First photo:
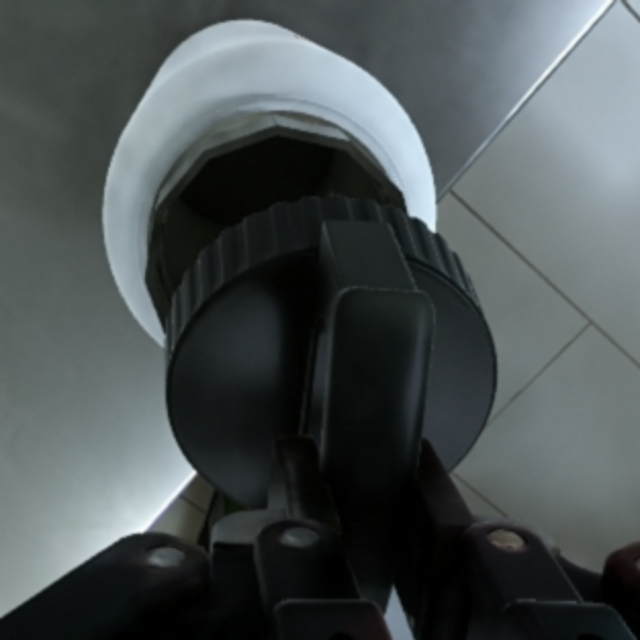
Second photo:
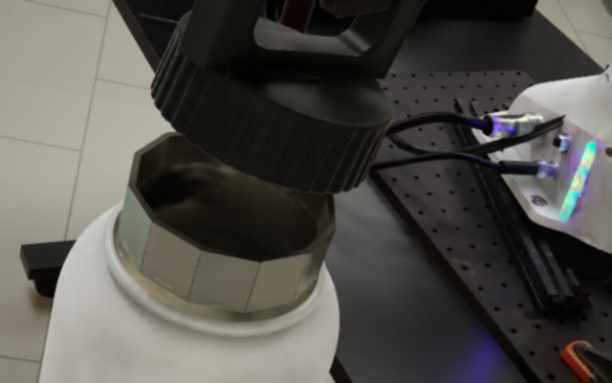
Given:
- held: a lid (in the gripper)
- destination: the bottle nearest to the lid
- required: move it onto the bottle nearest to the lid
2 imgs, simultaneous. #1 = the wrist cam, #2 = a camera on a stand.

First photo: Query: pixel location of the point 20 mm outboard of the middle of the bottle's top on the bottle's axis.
[288, 298]
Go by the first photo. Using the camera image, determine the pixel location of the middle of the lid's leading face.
[320, 345]
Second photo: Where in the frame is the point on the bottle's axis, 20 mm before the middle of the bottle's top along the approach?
[251, 133]
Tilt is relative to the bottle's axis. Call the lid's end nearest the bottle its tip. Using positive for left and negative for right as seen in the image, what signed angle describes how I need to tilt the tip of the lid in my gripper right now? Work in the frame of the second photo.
-7°
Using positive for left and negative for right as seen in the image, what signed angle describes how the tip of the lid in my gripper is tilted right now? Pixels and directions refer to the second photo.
7°
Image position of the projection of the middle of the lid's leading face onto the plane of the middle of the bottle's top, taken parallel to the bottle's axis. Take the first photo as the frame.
[314, 325]
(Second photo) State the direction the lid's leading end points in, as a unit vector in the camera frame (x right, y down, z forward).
[-0.40, 0.82, 0.41]
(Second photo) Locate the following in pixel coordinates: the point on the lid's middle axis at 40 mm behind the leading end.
[315, 8]
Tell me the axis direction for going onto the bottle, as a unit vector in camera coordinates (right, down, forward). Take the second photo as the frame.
[-0.27, 0.78, 0.56]
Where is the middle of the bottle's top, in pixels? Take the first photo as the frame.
[281, 272]
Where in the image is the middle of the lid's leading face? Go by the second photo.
[260, 128]
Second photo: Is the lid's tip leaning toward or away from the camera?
It's leaning toward the camera.
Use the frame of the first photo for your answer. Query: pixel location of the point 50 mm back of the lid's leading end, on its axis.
[348, 490]
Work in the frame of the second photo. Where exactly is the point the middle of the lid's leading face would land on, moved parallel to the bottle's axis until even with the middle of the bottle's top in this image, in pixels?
[250, 164]
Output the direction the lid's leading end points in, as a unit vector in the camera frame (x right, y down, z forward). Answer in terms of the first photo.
[-0.04, -0.64, 0.76]
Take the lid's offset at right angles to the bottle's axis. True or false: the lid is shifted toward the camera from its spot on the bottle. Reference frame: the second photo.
False
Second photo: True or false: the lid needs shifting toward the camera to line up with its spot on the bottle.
True
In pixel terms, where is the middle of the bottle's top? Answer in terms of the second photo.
[235, 189]
